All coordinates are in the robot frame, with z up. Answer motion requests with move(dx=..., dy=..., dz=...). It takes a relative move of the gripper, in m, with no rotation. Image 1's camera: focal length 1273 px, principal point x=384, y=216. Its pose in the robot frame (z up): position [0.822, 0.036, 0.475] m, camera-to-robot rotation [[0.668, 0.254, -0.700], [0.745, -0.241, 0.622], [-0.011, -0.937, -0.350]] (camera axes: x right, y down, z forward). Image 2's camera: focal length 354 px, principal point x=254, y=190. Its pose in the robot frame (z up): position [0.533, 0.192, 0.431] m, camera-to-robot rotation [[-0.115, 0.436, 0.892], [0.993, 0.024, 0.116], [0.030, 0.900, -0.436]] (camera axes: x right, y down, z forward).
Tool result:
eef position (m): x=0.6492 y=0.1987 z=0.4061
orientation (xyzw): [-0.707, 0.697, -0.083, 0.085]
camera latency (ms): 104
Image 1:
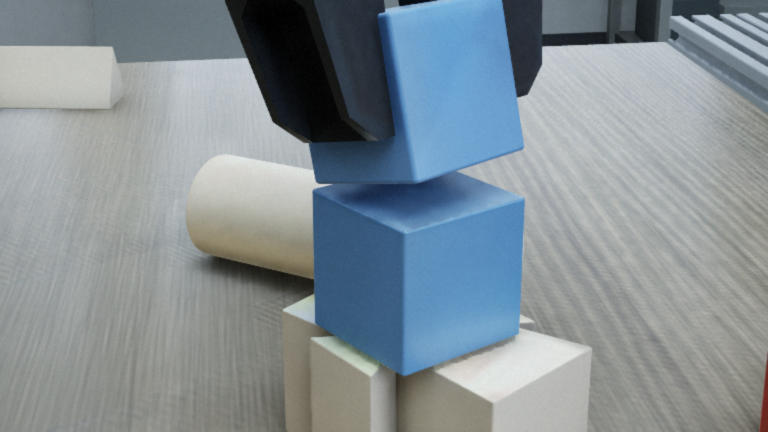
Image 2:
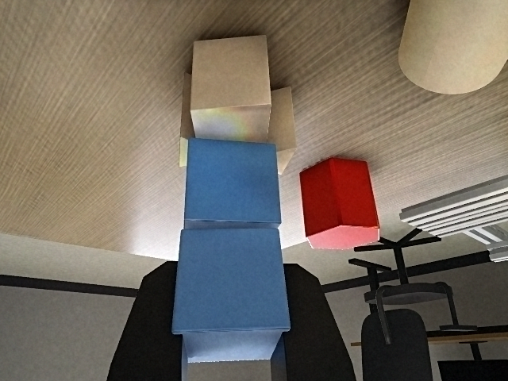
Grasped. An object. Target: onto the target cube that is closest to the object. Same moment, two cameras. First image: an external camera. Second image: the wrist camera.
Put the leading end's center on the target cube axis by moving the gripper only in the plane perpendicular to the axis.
move(dx=-0.0002, dy=-0.0005, dz=0.0000)
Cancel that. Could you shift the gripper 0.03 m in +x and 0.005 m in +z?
move(dx=0.0300, dy=0.0000, dz=0.0050)
